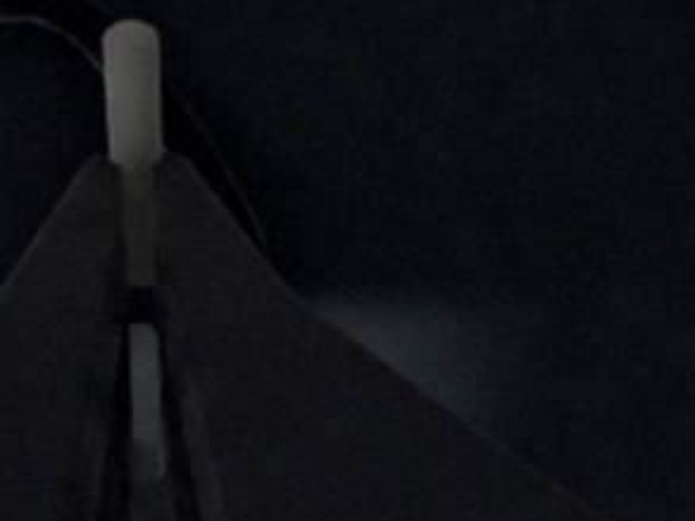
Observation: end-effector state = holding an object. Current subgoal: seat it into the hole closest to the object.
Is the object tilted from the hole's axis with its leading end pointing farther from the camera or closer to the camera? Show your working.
If it were straight, the object would be seen about 66° from end-on
It's seen about 46° from end-on
Its tail end leans 66 - 46 = 20° closer to the camera, so its leading end points farther from the camera
Final answer: farther
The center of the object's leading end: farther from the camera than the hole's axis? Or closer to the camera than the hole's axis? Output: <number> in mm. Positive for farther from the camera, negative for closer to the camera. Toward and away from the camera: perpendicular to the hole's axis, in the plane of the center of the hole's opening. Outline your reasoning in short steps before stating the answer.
Leading end at [141, 274], hole at [121, 460]
Gap along the axis ≈ 19.5 mm
Pushed straight in, it lands at [121, 441]
Its miss has a component of 18.7 px farther from the camera
Scale that way ≈ 5.18 px/mm
Offset = 18.7 / 5.18 = 3.6 mm
Final answer: 3.6
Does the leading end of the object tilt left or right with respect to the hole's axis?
right
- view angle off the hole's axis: 57 degrees
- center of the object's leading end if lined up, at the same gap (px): [141, 290]
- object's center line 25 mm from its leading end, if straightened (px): [168, 25]
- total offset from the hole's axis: 3.6 mm
